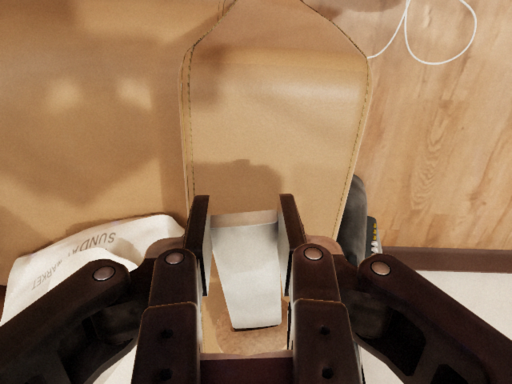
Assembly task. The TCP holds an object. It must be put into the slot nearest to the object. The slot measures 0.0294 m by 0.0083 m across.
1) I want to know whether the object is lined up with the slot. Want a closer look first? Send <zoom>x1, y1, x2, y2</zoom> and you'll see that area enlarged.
<zoom>160, 110, 410, 360</zoom>
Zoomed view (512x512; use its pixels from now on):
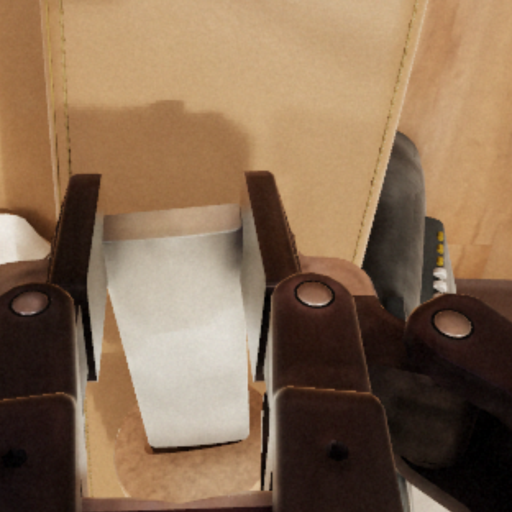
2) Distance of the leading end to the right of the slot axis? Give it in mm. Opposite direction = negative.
1.7
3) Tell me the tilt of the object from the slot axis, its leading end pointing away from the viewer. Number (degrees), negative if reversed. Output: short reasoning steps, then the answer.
If it were straight, the object would be seen about 37° from end-on
It's seen about 25° from end-on
Its back end leans 37 - 25 = 12° toward the viewer, so its leading end points away from the viewer
Answer: 12
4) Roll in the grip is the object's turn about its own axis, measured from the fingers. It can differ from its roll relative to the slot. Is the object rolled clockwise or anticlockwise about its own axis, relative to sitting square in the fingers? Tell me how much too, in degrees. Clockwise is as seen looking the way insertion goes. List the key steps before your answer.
Across its leading end, its midline runs from [148, 437] to [248, 428]
Square in the fingers, that would run from [148, 436] to [248, 429]
So it's rolled about 1° anticlockwise
Answer: anticlockwise, 1 degree
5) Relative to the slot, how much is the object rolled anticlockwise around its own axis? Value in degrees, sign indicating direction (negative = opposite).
1
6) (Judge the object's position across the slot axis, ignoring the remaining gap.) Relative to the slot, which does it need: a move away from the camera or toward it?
away
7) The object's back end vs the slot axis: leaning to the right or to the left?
right
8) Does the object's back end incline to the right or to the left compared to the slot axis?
right
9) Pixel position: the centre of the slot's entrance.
[193, 437]
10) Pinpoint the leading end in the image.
[198, 433]
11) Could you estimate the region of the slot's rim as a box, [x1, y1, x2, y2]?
[144, 419, 243, 454]
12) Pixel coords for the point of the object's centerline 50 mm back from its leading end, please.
[184, 336]
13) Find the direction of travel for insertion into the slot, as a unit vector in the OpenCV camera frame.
[0.20, 0.83, 0.53]
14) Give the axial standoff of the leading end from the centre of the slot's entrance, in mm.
4.8 mm
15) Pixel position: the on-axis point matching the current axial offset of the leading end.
[190, 427]
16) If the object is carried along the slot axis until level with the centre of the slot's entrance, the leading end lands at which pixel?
[202, 443]
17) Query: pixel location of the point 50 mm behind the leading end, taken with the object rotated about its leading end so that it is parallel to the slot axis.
[159, 306]
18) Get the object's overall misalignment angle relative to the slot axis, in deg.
13 degrees
